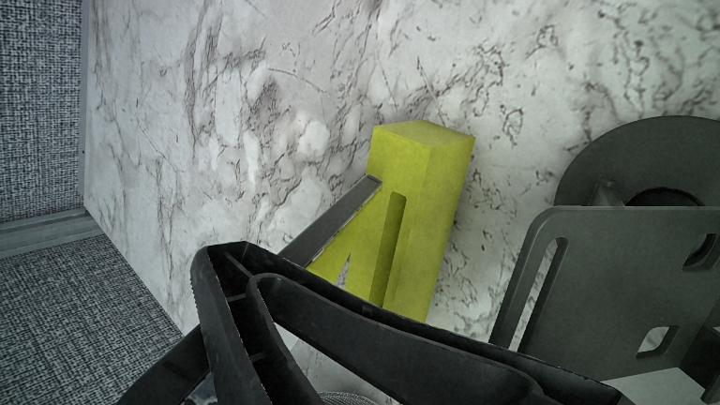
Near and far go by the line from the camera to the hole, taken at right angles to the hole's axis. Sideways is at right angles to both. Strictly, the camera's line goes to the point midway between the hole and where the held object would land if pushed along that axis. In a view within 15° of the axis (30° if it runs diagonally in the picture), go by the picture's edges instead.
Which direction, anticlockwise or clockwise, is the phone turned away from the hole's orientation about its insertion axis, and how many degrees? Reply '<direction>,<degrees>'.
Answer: clockwise,14

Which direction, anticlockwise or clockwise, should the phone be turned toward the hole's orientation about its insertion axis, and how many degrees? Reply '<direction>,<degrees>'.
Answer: anticlockwise,14

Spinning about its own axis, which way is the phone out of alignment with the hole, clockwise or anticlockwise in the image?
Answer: It's out clockwise.

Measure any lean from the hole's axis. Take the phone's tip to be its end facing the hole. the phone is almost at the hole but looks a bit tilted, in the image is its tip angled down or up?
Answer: its tip is angled up.

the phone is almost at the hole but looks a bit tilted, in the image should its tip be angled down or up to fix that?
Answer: its tip should be angled down.

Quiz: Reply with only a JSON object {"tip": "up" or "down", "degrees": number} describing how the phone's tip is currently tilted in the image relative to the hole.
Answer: {"tip": "up", "degrees": 14}

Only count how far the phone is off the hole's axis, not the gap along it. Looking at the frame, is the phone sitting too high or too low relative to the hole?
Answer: Too high

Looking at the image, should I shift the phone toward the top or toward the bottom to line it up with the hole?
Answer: Shift it toward the bottom of the image.

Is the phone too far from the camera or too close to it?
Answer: Too close to the camera, by 7 mm.

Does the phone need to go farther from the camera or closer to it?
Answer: Farther from the camera, by 7 mm.

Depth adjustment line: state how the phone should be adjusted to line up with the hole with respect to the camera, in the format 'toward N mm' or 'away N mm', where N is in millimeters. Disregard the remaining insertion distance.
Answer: away 7 mm

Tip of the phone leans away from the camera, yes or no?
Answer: Yes

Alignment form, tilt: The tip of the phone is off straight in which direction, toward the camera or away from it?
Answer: The tip is off straight by 19° away from the camera.
